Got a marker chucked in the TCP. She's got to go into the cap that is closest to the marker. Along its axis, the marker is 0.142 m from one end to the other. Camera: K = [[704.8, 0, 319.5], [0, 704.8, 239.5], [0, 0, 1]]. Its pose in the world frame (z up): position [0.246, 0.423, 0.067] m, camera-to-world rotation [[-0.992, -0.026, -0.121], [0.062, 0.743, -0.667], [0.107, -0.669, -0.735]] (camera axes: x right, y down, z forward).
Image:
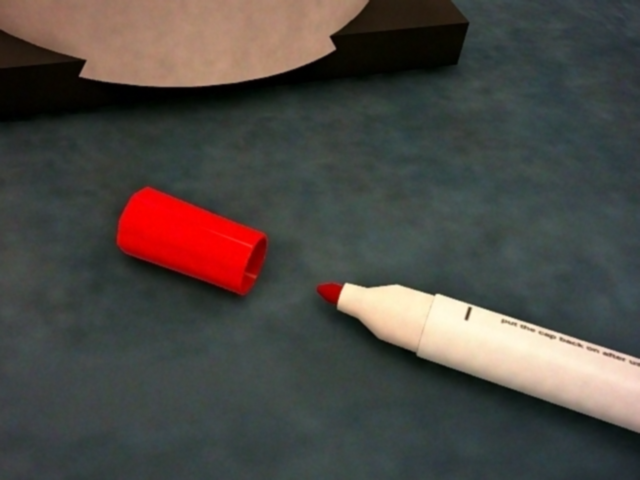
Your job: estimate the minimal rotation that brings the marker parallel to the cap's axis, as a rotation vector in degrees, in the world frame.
[-2, -4, 1]
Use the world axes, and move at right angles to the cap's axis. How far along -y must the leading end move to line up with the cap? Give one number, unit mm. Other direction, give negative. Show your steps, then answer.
Move down in the image ≈ 0.1 mm, along [0.33, 0.71, -0.61]
Move farther from the camera ≈ -0.1 mm, along [-0.26, -0.56, -0.79]
y: 0.1 × 0.71 + -0.1 × -0.56 = 0.1 mm
=> -0.1
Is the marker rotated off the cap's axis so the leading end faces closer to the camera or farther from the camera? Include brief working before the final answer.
If it were straight, the marker would be seen about 81° from end-on
It's seen about 78° from end-on
Its tail end leans 81 - 78 = 3° closer to the camera, so its leading end points farther from the camera
=> farther
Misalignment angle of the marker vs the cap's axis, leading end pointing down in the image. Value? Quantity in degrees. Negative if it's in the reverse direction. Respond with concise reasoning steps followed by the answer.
Leading end at (317, 288)
50 mm back along its center line: (533, 360)
If it were straight, that would be at (529, 368)
The difference has a component of 8.8 px up in the image
At about 4.63 px/mm, that's 8.8 / 4.63 = 1.9 mm
Its tail end leans asin(1.9 / 50) = 2° that way, so its leading end points down in the image
=> +2
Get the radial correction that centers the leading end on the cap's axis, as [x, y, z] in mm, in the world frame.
[0.1, 0.1, 0.0]
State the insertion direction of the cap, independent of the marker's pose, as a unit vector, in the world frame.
[0.91, -0.42, 0.00]
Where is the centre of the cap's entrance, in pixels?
(254, 264)
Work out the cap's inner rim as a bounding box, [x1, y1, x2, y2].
[242, 238, 266, 291]
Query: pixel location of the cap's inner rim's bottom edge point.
(244, 291)
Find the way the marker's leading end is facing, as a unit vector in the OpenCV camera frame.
[-0.93, -0.29, 0.23]
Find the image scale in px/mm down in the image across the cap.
4.3
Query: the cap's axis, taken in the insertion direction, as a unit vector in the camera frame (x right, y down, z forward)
[-0.93, -0.34, 0.17]
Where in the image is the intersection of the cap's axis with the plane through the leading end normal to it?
(317, 288)
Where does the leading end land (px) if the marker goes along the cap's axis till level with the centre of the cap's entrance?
(254, 264)
